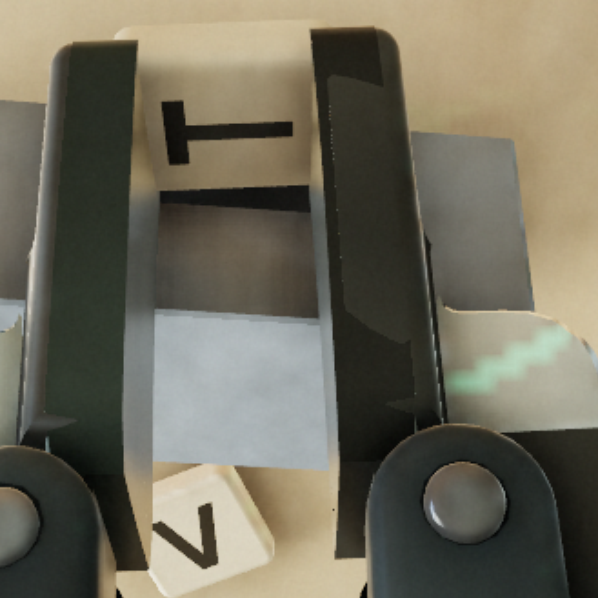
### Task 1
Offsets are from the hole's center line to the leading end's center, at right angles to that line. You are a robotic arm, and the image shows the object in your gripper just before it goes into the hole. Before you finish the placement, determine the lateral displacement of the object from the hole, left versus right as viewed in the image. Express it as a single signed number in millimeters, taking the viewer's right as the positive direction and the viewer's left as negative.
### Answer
+1.4 mm
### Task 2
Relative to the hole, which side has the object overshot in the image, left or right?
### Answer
Right
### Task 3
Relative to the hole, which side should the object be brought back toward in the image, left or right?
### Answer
Left
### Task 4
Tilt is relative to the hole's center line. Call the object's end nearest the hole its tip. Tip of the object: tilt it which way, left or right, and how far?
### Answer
7° to the left
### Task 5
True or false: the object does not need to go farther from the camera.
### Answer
False
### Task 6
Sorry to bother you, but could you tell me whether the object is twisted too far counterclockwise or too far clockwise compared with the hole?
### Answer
Counterclockwise
